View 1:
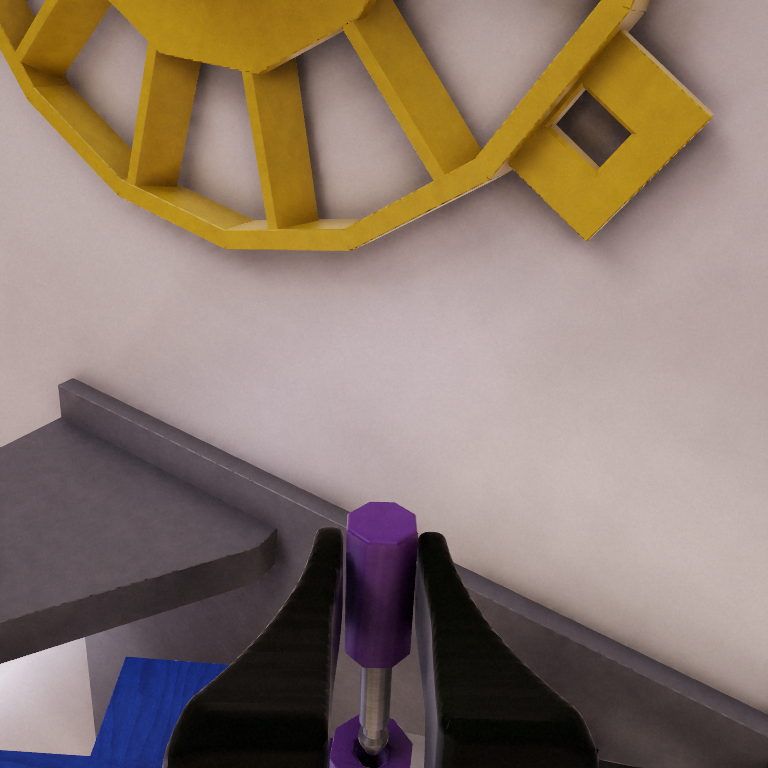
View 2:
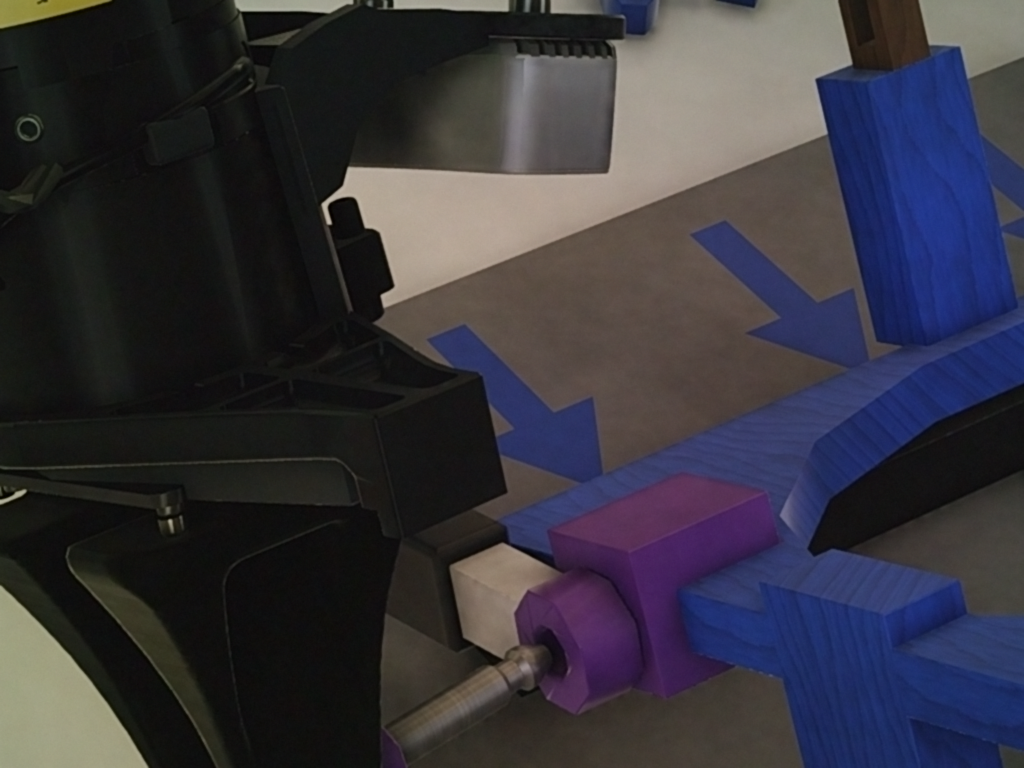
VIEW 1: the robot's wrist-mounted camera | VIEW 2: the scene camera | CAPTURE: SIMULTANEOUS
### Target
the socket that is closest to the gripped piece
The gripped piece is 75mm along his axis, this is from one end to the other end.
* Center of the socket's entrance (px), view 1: [372, 751]
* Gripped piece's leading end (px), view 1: [372, 749]
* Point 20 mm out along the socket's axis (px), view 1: [381, 702]
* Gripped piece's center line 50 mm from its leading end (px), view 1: [378, 606]
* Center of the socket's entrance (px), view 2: [551, 652]
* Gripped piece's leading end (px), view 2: [545, 653]
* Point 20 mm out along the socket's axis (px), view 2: [457, 697]
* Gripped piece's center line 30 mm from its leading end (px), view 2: [414, 734]
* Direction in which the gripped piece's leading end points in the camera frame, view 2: [0.75, -0.42, 0.50]
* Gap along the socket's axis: 1 mm
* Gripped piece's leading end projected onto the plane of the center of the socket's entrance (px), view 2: [550, 651]
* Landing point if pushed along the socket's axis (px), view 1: [372, 751]

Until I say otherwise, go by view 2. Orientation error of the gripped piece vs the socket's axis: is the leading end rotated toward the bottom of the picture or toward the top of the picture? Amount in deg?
Up, 5.0°

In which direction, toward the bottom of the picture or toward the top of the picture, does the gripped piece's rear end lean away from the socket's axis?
Down

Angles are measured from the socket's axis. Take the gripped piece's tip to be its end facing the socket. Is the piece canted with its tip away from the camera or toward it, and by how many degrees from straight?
Tip away from the camera, 3.5°

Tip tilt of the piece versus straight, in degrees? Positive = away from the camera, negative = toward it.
+3.5°

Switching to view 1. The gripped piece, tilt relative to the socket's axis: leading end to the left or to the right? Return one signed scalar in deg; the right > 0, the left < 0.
5.6

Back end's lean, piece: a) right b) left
b

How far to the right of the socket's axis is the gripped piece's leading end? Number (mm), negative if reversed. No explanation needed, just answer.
0
